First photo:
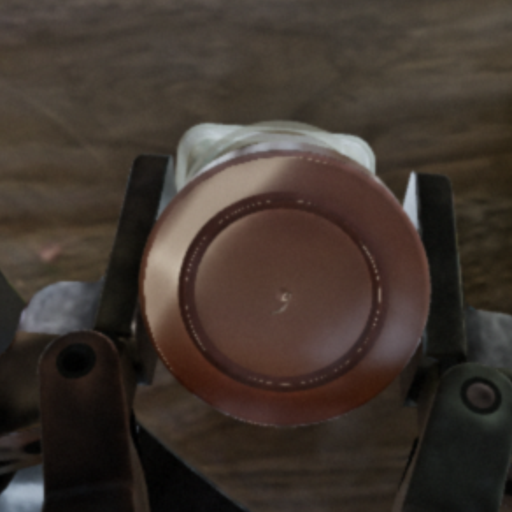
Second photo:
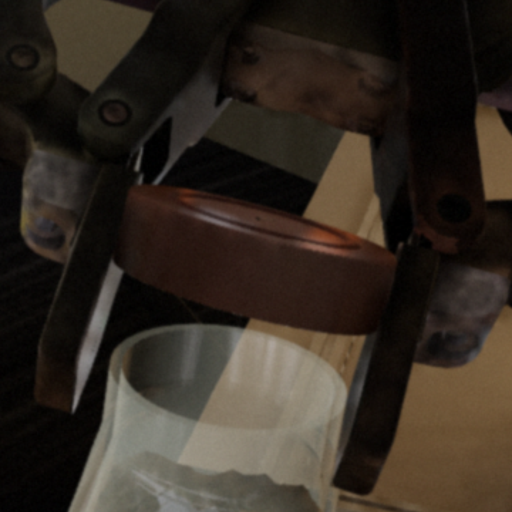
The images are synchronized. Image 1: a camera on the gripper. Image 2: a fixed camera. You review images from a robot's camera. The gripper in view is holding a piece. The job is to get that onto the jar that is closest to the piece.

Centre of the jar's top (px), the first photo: [280, 226]
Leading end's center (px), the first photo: [284, 272]
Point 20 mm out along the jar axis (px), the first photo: [291, 223]
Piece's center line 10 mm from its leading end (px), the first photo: [282, 290]
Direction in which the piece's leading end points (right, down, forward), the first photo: [0.06, -0.22, 0.97]
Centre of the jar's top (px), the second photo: [228, 376]
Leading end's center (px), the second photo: [244, 293]
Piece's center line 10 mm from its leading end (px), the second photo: [260, 234]
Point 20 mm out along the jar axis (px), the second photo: [246, 263]
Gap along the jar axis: 11.3 mm
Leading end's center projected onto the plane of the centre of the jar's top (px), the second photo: [234, 356]
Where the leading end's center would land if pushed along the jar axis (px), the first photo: [278, 270]

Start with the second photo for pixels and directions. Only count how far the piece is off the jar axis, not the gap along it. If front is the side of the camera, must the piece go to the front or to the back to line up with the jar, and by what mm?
To the front, 7.9 mm.

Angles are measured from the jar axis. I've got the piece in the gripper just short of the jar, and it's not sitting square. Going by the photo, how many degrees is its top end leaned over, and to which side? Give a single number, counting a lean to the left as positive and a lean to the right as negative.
-6.1°

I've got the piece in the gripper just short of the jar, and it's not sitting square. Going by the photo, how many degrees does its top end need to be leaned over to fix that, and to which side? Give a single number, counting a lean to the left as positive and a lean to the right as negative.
6.1°

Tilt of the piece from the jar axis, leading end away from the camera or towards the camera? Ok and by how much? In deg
14.7° towards
